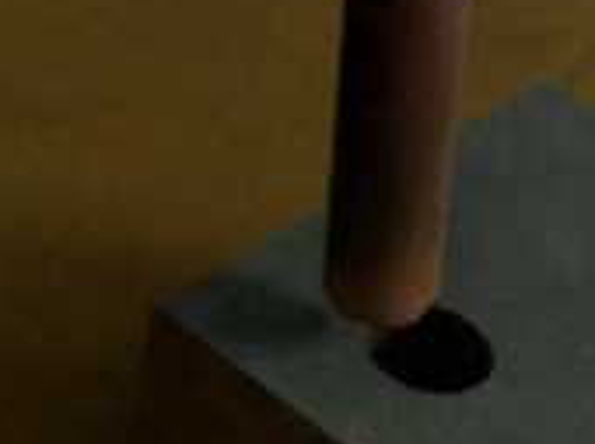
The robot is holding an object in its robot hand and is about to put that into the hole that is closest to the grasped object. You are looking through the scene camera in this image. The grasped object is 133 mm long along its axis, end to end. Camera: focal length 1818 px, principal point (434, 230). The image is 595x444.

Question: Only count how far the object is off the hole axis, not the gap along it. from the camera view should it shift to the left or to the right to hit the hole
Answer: to the right
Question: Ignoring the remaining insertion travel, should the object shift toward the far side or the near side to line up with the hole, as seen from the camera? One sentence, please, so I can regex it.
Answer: It should shift toward the far side.
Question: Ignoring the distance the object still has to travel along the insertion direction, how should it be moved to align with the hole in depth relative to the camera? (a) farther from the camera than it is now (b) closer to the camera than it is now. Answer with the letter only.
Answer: a
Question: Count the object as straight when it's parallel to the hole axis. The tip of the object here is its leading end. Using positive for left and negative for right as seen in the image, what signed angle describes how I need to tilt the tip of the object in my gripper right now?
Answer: 8°
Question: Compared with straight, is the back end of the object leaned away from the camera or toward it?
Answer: Away from the camera
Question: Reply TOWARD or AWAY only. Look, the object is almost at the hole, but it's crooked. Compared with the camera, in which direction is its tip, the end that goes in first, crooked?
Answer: TOWARD
